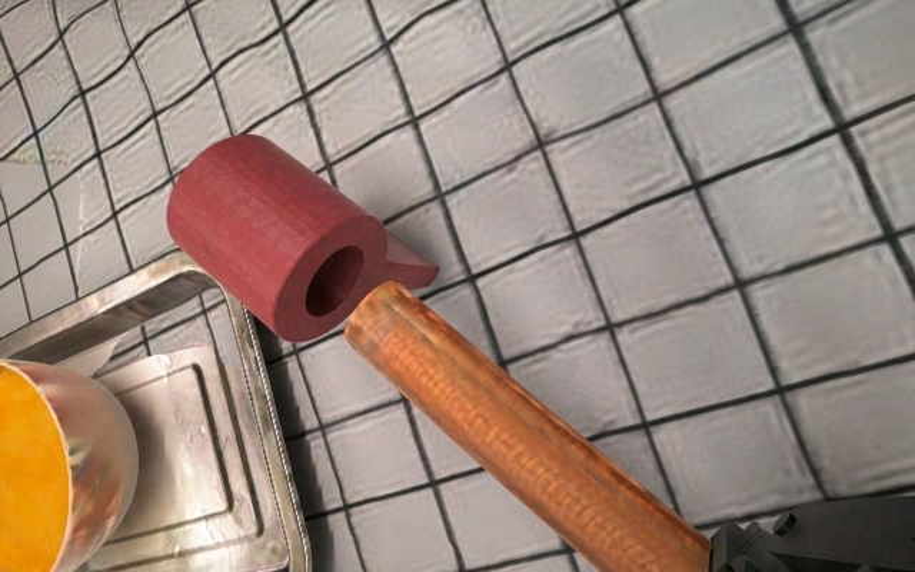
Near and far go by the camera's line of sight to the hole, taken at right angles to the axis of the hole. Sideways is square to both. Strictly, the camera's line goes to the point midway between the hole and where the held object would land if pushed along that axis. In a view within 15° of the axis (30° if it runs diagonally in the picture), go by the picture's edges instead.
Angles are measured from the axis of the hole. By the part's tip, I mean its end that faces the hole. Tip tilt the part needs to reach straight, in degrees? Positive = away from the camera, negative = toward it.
+6°
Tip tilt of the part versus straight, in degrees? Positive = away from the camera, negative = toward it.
-6°
